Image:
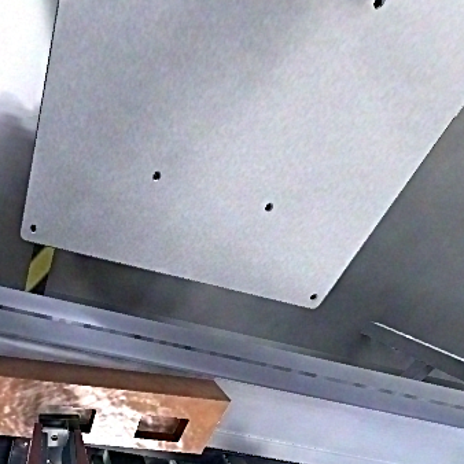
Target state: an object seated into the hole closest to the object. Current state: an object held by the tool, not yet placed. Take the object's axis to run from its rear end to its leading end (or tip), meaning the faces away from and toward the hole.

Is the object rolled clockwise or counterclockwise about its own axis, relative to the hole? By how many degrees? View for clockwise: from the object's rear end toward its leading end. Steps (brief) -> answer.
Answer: Across its leading end, its midline runs from [39, 422] to [78, 423]
Matched to the hole, that would run from [39, 420] to [78, 425]
So it's rolled about 7° counterclockwise
Answer: counterclockwise, 7 degrees

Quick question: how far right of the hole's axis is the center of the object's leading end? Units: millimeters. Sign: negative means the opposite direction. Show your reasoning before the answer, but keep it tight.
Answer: Leading end at [58, 422], hole at [69, 419]
Gap along the axis ≈ 3.4 mm
Pushed straight in, it lands at [58, 419]
Its miss has a component of 10.5 px left
Scale that way ≈ 1.68 px/mm
Offset = 10.5 / 1.68 = 6.2 mm
Answer: -6.2

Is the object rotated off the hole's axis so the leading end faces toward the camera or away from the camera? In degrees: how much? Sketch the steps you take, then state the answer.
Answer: If it were straight, the object would be seen about 40° from end-on
It's seen about 37° from end-on
Its rear end leans 40 - 37 = 3° toward the camera, so its leading end points away from the camera
Answer: away, 3 degrees

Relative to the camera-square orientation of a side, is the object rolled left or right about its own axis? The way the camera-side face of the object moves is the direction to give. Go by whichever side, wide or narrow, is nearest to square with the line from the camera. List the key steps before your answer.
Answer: Across its leading end, its midline runs from [39, 422] to [78, 423]
Square to the camera, that would run from [39, 423] to [78, 421]
So it's rolled about 4° right
Answer: right

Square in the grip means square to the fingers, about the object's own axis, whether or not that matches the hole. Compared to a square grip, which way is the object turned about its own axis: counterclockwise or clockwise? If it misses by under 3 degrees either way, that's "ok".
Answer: counterclockwise
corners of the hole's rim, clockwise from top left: [47, 404], [96, 409], [89, 433], [42, 429]
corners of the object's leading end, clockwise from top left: [39, 413], [79, 414], [78, 431], [39, 431]
